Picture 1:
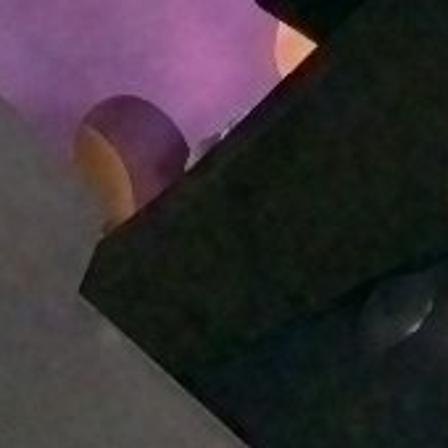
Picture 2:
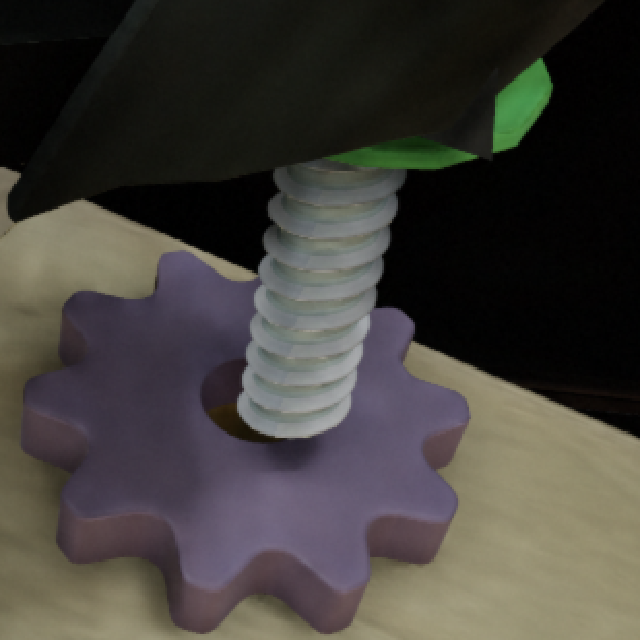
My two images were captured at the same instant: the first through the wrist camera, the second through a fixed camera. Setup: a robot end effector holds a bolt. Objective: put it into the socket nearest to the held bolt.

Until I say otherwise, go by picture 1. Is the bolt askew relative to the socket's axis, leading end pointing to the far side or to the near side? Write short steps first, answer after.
If it were straight, the bolt would be seen about 44° from end-on
It's seen about 41° from end-on
Its back end leans 44 - 41 = 3° to the near side, so its leading end points to the far side
Answer: Far side
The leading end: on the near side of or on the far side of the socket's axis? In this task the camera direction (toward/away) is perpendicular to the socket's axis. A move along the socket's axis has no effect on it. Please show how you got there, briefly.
Picture 1: leading end at (230, 197), socket at (137, 173)
Picture 2: leading end at (286, 413), socket at (256, 398)
Let g be the gap along the axis, d the offset away from picture 1's camera, and s the offset downward in picture 1
s ≈ 4.5 mm
In picture 1 it looks 6.6 mm out along the axis: 0.68 g + 0.74 d - 0.01 s = 6.6
In picture 2 it looks 3.6 mm across the axis (right is positive): 0.97 d - 0.24 s = 3.6
Solving: g = 4.5 mm, d = 4.8 mm
Answer: Far side
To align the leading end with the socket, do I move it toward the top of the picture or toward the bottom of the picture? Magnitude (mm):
4.5 mm up
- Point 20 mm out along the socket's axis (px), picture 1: (302, 114)
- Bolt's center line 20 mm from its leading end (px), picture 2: (311, 281)
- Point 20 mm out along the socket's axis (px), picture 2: (288, 276)
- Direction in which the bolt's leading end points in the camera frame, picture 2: [-0.16, 0.77, 0.62]
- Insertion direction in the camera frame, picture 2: [-0.22, 0.74, 0.63]
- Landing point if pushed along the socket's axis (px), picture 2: (278, 439)
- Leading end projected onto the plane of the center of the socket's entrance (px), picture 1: (194, 209)
